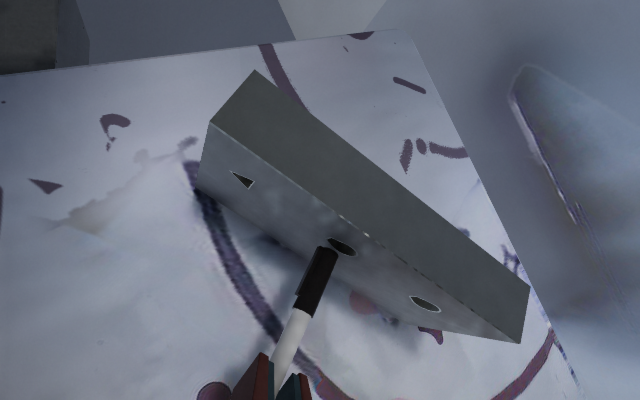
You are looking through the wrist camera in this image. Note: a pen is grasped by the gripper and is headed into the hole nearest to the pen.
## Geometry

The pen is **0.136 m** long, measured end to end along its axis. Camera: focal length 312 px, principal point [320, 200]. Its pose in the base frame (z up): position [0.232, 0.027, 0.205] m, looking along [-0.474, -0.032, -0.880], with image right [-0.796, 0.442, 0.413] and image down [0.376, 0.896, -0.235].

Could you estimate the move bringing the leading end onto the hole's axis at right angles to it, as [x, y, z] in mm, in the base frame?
[-2.2, 3.5, 3.9]

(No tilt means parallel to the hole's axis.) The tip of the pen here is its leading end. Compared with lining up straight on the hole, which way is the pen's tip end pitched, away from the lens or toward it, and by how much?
Away from the lens, 4°

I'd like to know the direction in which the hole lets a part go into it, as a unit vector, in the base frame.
[-0.85, -0.52, 0.00]

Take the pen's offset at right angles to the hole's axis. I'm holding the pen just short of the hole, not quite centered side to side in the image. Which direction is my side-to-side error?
Leftward.

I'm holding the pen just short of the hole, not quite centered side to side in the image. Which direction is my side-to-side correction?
Rightward.

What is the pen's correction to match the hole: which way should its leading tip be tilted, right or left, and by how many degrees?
Right, 2 degrees

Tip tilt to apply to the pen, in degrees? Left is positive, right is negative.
-2°

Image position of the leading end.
[328, 250]

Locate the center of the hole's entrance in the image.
[341, 247]

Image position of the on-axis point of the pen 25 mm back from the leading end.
[308, 294]

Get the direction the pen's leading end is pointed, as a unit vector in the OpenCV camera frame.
[0.41, -0.77, 0.49]

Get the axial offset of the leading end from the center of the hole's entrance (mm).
4.0 mm

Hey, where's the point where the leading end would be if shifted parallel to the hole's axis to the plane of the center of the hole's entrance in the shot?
[332, 244]

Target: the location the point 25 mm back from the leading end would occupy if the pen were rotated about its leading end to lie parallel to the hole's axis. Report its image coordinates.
[306, 294]

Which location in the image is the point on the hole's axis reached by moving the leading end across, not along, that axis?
[338, 254]
